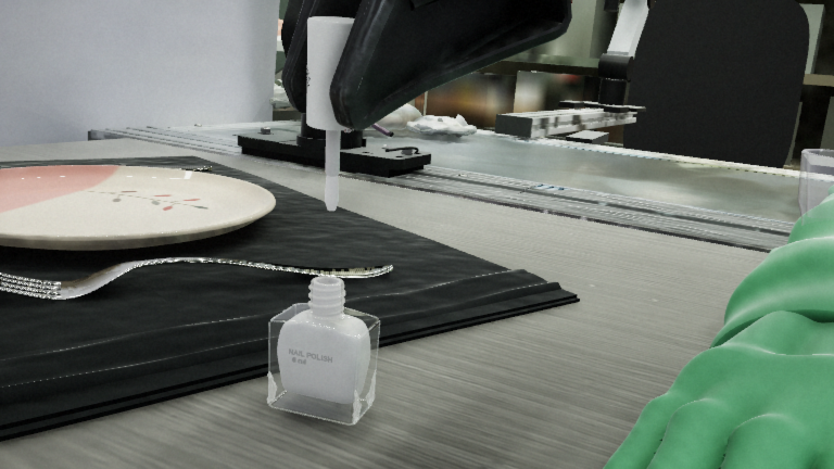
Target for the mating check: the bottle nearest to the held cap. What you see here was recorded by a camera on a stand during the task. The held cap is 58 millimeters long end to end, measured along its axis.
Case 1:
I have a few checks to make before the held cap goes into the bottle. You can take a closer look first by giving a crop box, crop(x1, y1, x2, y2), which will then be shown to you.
crop(200, 50, 450, 300)
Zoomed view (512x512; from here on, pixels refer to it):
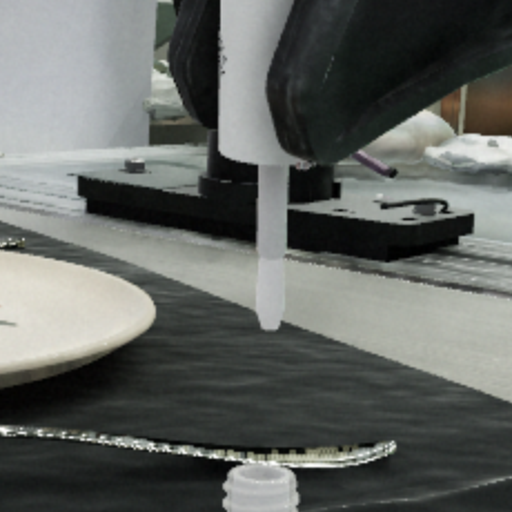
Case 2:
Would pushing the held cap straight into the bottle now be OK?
Not yet. Swing the held cap's back end 8 deg to the far side, pivoting on its bottom. Shift the held cap 2.1 mm to the far side. Then push it straight in.
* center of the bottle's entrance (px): (262, 472)
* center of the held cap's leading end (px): (269, 327)
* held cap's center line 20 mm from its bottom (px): (272, 200)
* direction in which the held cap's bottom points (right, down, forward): [-0.06, 0.93, 0.36]
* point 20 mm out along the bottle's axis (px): (268, 348)
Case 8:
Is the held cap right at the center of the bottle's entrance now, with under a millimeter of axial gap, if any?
no
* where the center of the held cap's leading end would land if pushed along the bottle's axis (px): (262, 476)
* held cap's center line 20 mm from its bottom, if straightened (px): (276, 196)
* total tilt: 8 deg
